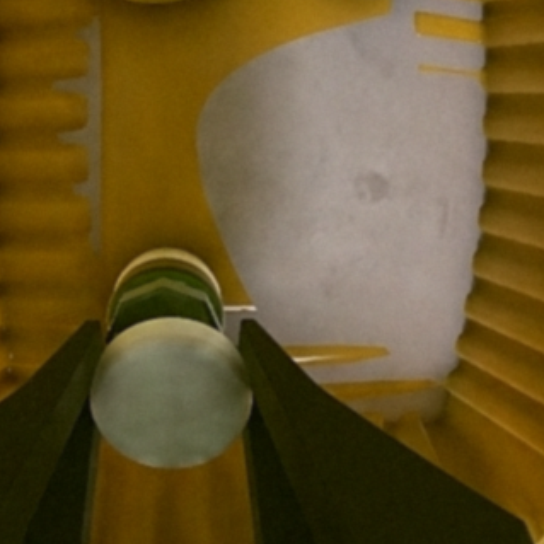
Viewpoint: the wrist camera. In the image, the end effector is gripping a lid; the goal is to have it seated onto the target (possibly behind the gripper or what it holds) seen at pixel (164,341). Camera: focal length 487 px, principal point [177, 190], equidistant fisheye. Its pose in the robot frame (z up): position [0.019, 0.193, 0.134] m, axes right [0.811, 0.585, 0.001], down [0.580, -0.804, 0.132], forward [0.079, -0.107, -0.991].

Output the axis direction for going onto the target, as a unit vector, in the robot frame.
[0.00, 0.00, -1.00]
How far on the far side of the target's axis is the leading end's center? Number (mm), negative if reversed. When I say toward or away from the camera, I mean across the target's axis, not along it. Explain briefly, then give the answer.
Leading end at [171, 386], target at [164, 341]
Gap along the axis ≈ 11.4 mm
Pushed straight on, it lands at [171, 362]
Its miss has a component of 20.5 px away from the camera
Scale that way ≈ 3.79 px/mm
Offset = 20.5 / 3.79 = 5.4 mm
Answer: 5.4
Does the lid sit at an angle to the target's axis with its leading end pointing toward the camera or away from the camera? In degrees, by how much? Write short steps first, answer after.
If it were straight, the lid would be seen about 31° from end-on
It's seen about 30° from end-on
Its tail end leans 31 - 30 = 1° toward the camera, so its leading end points away from the camera
Answer: away, 1°
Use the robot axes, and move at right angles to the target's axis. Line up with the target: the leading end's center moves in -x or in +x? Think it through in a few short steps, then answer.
Move right ≈ -1.8 mm, along [0.83, 0.55, 0.00]
Move away from the camera ≈ -5.4 mm, along [0.55, -0.83, 0.00]
x: -1.8 × 0.83 + -5.4 × 0.55 = -4.5 mm
Answer: -x
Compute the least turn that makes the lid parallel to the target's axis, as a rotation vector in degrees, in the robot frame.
[0, 0, 0]
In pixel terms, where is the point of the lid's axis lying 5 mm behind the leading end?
[171, 398]
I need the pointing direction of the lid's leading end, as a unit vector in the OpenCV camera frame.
[0.00, -0.13, 0.99]
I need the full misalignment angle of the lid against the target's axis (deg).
0°
